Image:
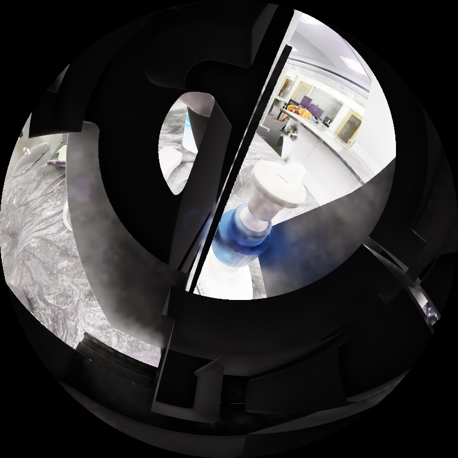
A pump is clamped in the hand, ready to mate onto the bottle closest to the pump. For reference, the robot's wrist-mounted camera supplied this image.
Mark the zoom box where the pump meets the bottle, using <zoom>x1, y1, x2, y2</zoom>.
<zoom>160, 170, 300, 310</zoom>
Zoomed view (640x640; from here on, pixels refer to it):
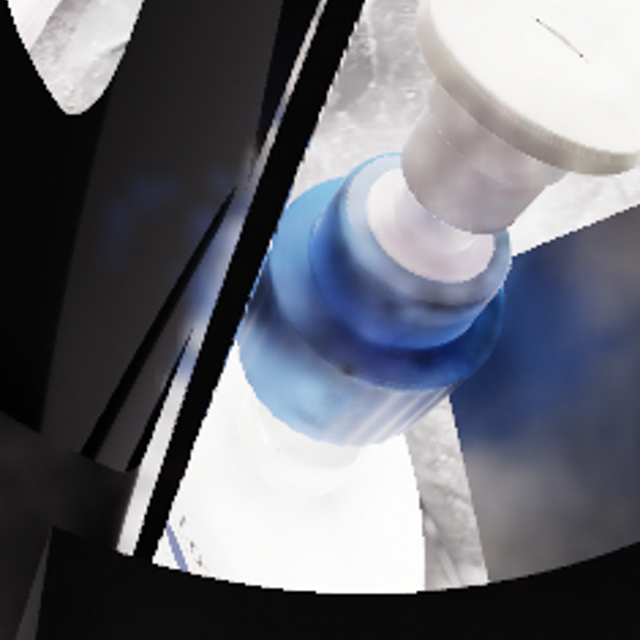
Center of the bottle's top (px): [322, 407]
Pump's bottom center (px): [341, 348]
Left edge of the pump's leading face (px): [234, 334]
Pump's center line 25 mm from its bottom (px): [409, 253]
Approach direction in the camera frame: [-0.28, 0.51, 0.81]
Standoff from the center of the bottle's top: 30 mm
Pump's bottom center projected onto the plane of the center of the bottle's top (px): [289, 418]
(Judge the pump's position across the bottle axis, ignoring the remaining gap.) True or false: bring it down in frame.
False
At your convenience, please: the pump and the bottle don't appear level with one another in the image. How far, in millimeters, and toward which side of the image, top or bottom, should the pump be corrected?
Toward the top, 3 mm
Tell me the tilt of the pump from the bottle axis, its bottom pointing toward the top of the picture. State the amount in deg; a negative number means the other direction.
0
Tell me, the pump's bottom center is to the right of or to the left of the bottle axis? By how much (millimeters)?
6 mm left
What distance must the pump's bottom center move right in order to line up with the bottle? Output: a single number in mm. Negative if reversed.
6
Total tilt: 0°
